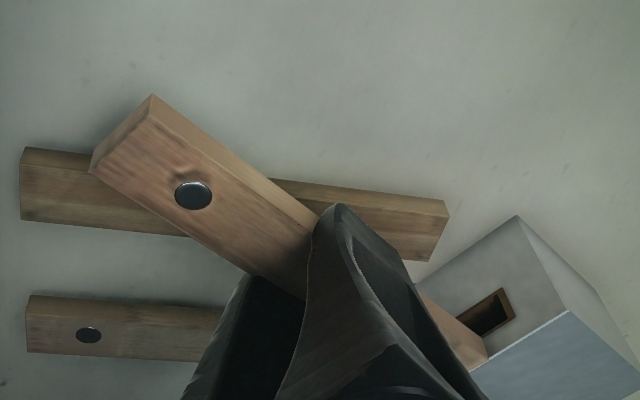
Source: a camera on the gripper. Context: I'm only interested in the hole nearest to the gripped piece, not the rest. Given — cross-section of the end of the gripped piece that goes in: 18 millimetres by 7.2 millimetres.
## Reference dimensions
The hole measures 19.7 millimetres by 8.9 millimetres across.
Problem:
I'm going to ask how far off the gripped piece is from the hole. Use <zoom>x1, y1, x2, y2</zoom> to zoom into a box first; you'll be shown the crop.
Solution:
<zoom>400, 230, 570, 400</zoom>
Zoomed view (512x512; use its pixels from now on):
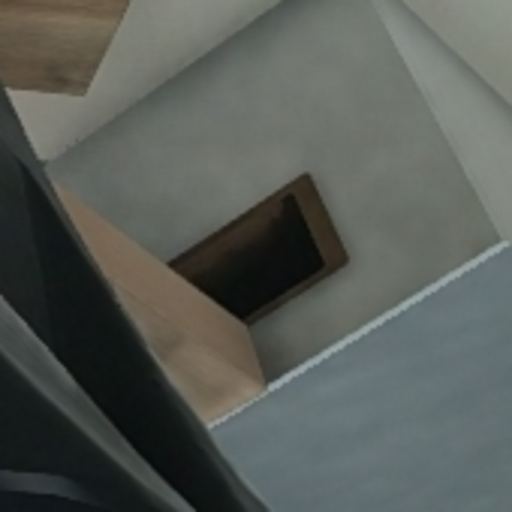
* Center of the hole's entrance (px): [219, 285]
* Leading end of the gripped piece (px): [175, 404]
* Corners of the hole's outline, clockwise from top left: [120, 303], [292, 191], [326, 266], [147, 380]
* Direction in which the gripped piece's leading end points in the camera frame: [0.68, 0.51, 0.53]
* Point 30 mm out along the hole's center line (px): [18, 136]
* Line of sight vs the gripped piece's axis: 41 degrees
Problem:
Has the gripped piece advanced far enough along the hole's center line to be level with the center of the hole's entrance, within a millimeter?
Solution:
Yes
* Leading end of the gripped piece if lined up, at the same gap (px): [215, 282]
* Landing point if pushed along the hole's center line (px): [179, 407]
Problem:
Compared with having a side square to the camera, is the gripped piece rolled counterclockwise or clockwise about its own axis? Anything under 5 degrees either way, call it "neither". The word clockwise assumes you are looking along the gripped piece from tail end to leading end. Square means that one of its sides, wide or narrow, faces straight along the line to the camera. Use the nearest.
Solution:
Clockwise
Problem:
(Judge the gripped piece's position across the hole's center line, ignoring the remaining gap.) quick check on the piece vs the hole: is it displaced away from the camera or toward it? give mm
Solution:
toward the camera, 4 mm
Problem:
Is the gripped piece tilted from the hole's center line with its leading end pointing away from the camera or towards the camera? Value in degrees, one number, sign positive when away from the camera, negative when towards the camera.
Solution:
0
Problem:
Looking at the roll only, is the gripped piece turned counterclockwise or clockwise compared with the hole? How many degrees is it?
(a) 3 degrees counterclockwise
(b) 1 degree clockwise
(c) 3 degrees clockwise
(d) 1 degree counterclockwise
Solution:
c
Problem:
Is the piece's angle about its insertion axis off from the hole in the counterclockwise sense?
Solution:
No.
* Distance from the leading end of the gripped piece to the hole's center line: 12 mm
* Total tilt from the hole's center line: 0 degrees
